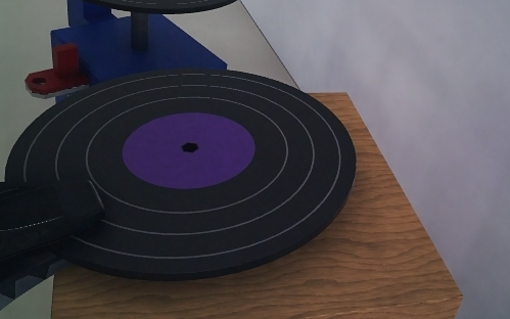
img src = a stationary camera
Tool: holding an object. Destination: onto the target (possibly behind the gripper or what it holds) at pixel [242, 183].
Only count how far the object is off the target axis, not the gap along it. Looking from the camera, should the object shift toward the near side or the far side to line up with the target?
Near side
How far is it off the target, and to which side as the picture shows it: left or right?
24 mm to the left
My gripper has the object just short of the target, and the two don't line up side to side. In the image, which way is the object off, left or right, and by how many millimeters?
Left, 24 mm
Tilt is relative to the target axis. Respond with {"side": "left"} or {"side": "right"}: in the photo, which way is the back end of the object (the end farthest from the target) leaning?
{"side": "left"}
